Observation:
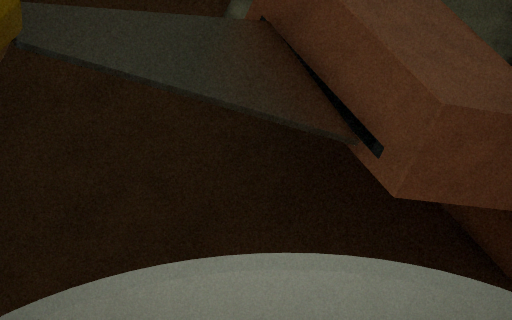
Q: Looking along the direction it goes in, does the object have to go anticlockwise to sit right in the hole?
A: Yes
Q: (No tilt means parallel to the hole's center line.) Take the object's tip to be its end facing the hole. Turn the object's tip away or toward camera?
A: away
